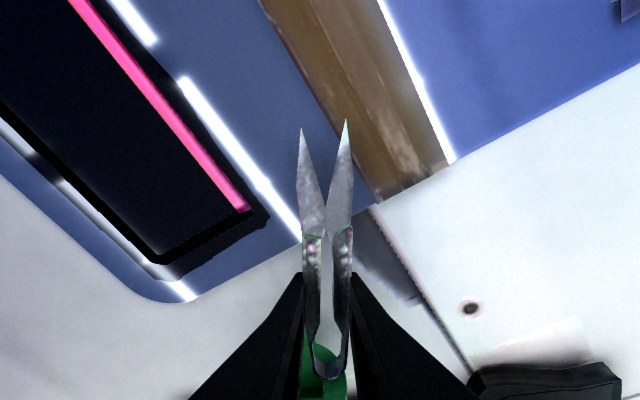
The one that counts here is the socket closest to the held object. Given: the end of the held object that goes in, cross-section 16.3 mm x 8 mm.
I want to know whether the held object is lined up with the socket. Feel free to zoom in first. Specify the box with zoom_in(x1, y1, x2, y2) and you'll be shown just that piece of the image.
zoom_in(220, 240, 380, 400)
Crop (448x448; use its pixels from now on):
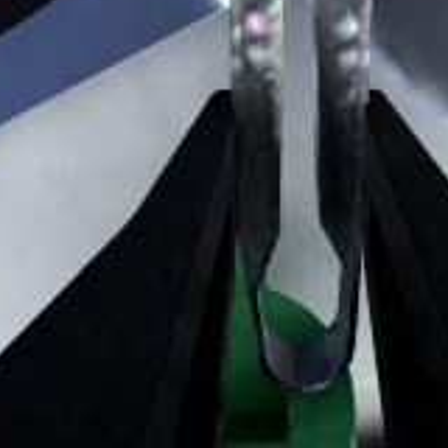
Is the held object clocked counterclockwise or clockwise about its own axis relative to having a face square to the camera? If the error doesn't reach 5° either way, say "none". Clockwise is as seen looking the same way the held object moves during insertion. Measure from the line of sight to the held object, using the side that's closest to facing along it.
counterclockwise
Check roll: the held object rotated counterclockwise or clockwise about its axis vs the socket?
counterclockwise
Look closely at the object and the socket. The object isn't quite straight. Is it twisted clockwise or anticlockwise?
anticlockwise
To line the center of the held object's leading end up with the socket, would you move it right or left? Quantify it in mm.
13.7 mm left
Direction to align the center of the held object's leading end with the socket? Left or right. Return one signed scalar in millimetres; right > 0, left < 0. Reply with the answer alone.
-13.7
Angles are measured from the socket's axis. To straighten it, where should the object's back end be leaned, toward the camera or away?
It should be leaned toward the camera.
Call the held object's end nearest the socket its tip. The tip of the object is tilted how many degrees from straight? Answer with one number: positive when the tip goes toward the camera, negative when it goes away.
+4.3°
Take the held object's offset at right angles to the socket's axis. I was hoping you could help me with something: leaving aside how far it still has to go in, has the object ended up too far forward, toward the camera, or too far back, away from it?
forward
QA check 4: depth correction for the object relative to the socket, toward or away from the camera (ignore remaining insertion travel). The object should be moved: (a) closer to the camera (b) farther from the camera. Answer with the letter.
b
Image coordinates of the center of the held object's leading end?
(304, 369)
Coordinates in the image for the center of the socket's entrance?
(222, 398)
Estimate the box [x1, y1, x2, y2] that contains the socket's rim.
[150, 357, 289, 443]
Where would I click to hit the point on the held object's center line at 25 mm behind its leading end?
(303, 249)
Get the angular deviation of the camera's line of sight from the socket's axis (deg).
32.3
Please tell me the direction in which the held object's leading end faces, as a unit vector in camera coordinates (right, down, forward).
[0.02, 0.95, 0.31]
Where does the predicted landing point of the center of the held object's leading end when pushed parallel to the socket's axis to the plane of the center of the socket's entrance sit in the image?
(304, 399)
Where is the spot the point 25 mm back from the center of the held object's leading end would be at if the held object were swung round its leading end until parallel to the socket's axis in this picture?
(305, 259)
